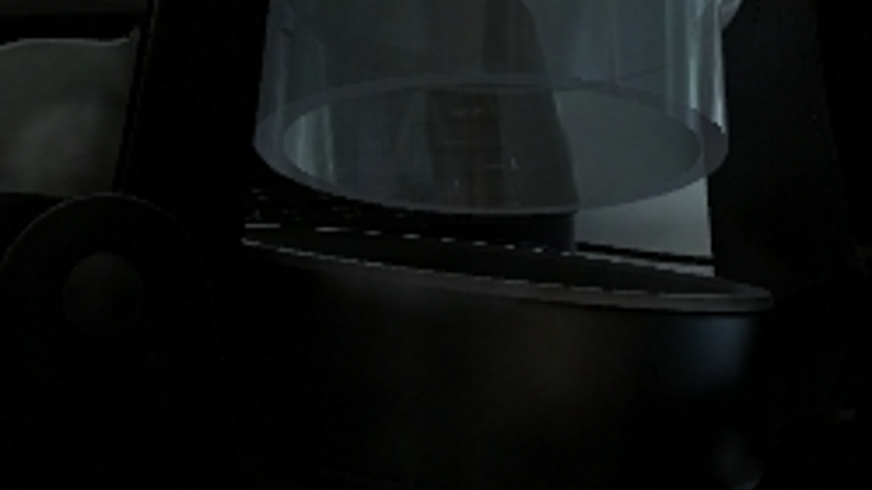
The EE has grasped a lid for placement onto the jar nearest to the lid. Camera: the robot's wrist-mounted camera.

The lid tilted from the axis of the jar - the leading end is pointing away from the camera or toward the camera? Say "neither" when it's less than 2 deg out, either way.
toward
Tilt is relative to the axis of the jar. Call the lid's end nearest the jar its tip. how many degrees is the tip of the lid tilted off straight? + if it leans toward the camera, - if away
+16°
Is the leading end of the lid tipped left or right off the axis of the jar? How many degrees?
right, 6 deg
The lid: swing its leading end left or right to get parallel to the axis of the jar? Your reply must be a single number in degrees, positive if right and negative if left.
-6
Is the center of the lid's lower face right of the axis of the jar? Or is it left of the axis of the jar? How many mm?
left, 0.1 mm
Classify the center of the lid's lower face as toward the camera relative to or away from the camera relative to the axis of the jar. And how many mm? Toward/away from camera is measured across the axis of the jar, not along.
toward, 0.7 mm
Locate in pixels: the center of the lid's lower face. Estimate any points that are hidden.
(489, 258)
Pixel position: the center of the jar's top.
(492, 156)
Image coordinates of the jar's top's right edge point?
(726, 159)
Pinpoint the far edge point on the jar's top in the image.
(491, 217)
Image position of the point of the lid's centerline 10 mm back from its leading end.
(473, 391)
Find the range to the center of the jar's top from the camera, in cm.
10.9 cm
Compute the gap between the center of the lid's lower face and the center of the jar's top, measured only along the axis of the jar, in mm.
8.4 mm
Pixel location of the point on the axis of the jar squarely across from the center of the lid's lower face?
(490, 260)
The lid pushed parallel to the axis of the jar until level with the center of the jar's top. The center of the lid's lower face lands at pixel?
(491, 153)
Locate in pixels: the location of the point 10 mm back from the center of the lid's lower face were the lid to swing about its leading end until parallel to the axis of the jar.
(486, 393)
